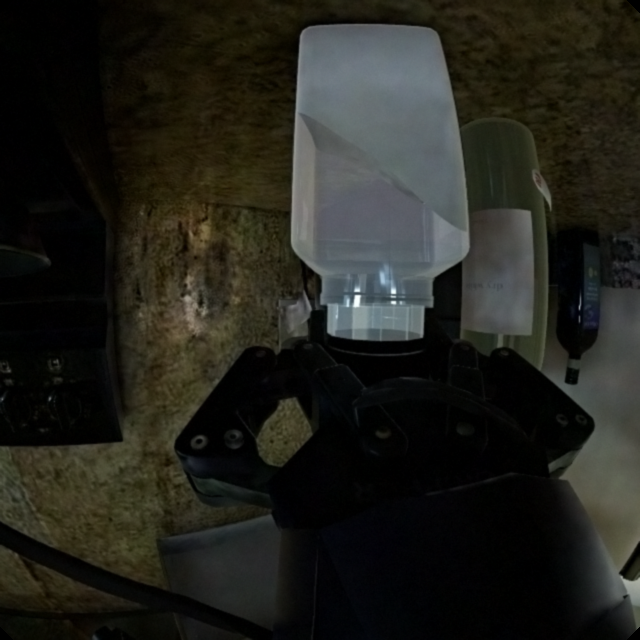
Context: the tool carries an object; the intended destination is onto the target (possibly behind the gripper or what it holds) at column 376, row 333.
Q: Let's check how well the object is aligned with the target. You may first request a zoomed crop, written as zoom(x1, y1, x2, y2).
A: zoom(260, 250, 440, 430)
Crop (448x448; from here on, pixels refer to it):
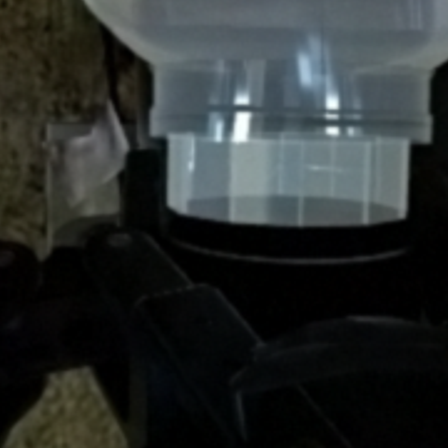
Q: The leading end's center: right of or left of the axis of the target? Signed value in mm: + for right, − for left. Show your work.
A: Leading end at (291, 229), target at (288, 208)
Gap along the axis ≈ 4.4 mm
Pushed straight on, it lands at (292, 208)
Its miss has a component of 3.7 px right
Scale that way ≈ 4.93 px/mm
Offset = 3.7 / 4.93 = 0.8 mm
So: 0.8
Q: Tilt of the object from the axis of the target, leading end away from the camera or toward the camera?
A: toward
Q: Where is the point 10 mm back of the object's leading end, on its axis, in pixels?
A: (289, 277)
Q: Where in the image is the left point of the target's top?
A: (168, 204)
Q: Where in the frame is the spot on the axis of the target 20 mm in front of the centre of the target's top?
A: (284, 304)
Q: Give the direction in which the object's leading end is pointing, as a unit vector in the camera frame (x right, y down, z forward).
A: [0.00, -0.99, -0.14]
